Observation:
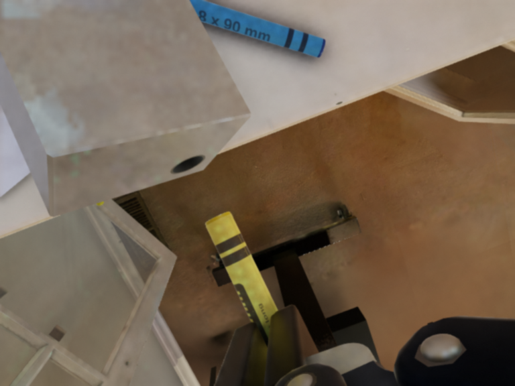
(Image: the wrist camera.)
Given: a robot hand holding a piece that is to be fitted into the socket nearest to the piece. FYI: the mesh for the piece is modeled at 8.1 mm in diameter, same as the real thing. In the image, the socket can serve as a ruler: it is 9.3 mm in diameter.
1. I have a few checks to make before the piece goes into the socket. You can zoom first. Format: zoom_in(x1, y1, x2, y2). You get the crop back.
zoom_in(130, 110, 330, 310)
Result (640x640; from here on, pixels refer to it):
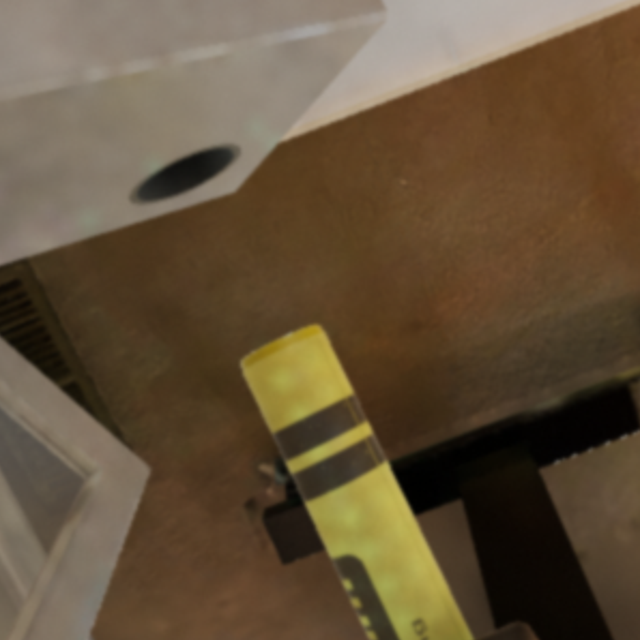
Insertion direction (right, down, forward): [-0.47, -0.88, 0.11]
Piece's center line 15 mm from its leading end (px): (351, 493)
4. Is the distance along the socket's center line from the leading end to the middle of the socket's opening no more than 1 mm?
No
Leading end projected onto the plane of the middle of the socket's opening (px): (198, 183)
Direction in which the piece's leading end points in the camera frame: [-0.44, -0.89, 0.10]
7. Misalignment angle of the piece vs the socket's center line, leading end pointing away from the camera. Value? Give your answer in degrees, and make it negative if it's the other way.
-0.9
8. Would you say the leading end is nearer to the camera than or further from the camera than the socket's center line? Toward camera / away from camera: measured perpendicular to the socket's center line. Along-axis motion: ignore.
Further
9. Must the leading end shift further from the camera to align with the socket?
No
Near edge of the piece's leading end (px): (277, 338)
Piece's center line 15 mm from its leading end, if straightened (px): (355, 491)
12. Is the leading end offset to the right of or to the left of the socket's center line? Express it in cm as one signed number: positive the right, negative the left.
+0.06
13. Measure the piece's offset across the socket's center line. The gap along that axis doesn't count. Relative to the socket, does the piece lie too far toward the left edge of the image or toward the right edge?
It lies too far toward the right edge.
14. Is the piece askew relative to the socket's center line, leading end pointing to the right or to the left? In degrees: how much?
1.4° right
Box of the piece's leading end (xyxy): [237, 322, 319, 362]
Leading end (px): (279, 342)
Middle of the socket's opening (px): (186, 174)
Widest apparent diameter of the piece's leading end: 91 px
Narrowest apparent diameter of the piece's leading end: 7 px
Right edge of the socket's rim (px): (233, 152)
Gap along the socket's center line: 1.66 cm
